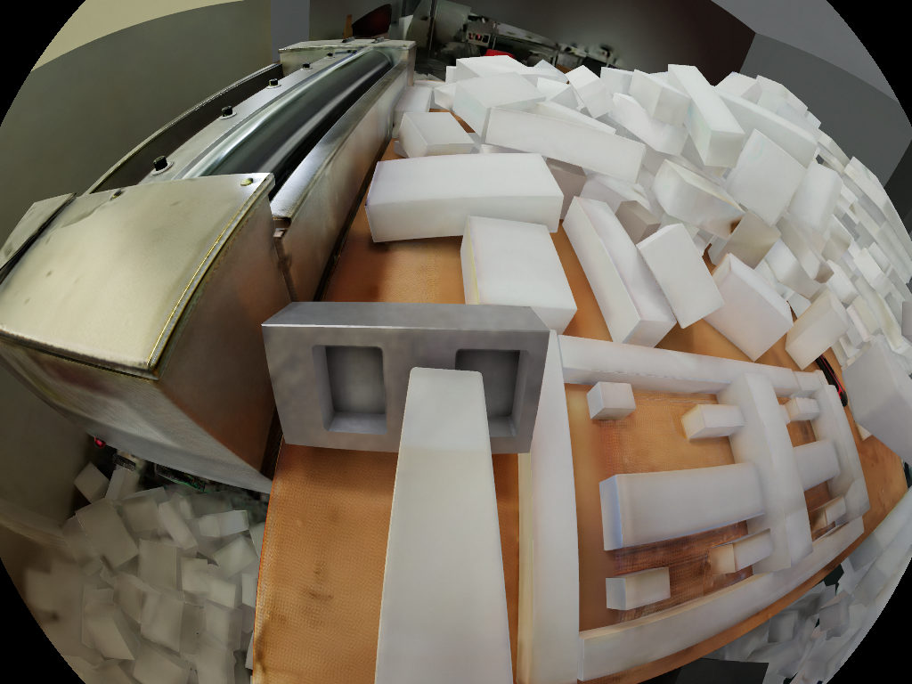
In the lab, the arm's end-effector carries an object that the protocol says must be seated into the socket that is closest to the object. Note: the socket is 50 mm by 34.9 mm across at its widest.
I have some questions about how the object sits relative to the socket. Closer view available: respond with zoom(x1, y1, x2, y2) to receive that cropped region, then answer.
zoom(190, 244, 630, 684)
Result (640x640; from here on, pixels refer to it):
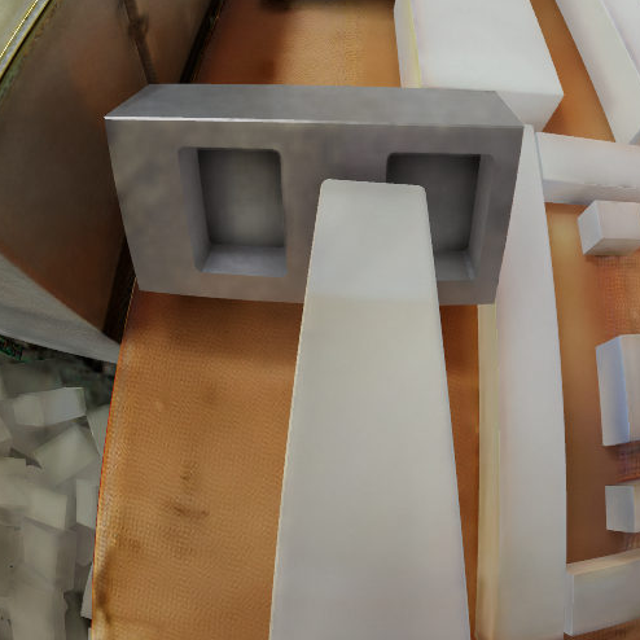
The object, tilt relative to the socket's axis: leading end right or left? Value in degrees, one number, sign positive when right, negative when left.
2
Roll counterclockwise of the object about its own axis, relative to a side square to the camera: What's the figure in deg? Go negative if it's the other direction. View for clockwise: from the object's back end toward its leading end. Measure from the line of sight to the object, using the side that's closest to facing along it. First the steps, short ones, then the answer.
Across its leading end, its midline runs from (321, 234) to (415, 240)
Square to the camera, that would run from (321, 235) to (415, 238)
So it's rolled about 3° clockwise
Final answer: -3
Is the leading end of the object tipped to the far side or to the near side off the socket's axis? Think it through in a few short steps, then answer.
If it were straight, the object would be seen about 32° from end-on
It's seen about 43° from end-on
Its back end leans 43 - 32 = 11° to the far side, so its leading end points to the near side
Final answer: Near side
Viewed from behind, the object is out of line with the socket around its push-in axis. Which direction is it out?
Clockwise
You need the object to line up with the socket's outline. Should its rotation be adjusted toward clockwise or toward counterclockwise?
It should be adjusted toward counterclockwise.
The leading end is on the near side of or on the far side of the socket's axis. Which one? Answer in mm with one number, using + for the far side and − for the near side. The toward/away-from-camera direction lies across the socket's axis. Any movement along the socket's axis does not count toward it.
-5.6
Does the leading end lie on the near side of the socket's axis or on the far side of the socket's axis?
Near side
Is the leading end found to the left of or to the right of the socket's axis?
Left
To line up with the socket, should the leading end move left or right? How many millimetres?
22.1 mm right
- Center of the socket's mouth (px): (435, 221)
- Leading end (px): (368, 237)
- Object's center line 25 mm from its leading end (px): (367, 299)
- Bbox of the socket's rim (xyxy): [381, 152, 495, 280]
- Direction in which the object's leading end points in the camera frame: [-0.01, -0.53, 0.85]
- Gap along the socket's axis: 13.6 mm
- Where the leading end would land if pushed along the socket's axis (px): (368, 215)
